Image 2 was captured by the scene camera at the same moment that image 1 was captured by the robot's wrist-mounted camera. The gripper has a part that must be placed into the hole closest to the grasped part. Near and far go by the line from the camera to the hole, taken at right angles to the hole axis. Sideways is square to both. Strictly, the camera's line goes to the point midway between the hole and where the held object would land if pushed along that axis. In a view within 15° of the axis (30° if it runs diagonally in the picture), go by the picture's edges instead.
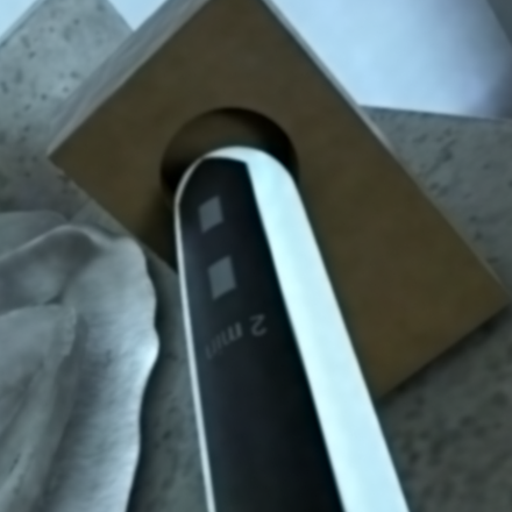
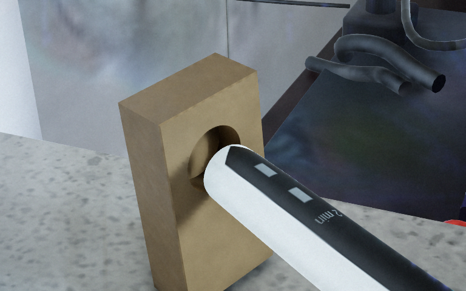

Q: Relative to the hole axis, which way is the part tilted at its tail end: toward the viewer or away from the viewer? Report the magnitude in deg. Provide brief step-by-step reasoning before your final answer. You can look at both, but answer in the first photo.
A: Leading end at (235, 198)
50 mm back along its center line: (270, 363)
If it were straight, that would be at (272, 339)
The difference has a component of 22.8 px away from the viewer
At about 5.36 px/mm, that's 22.8 / 5.36 = 4.3 mm
Its tail end leans asin(4.3 / 50) = 5° that way, so its leading end points toward the viewer
=> 5 degrees away
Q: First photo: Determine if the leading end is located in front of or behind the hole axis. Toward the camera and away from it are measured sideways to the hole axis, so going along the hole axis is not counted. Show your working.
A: The first photo: leading end at (235, 198), hole at (230, 176)
The second photo: leading end at (225, 169), hole at (214, 159)
Let g be the gap along the axis, d the offset away from the first photo's camera, and s the offset to the right in the first photo
s ≈ -0.2 mm
In the first photo it looks 4.3 mm out along the axis: 0.41 g + 0.91 d = 4.3
In the second photo it looks 5.5 mm out along the axis: 0.76 g + 0.23 d + 0.6 s = 5.5
Solving: g = 6.9 mm, d = 1.6 mm
=> Behind
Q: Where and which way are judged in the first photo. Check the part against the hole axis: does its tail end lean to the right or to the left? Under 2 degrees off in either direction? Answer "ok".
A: ok
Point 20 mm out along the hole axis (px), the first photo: (242, 221)
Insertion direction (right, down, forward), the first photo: [-0.12, -0.58, 0.80]
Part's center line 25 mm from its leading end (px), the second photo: (268, 200)
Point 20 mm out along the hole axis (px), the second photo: (250, 178)
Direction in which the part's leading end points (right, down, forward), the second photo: [-0.64, -0.44, 0.63]
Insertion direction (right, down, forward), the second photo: [-0.68, -0.36, 0.64]
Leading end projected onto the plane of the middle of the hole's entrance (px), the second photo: (213, 162)
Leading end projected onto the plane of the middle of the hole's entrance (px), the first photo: (231, 183)
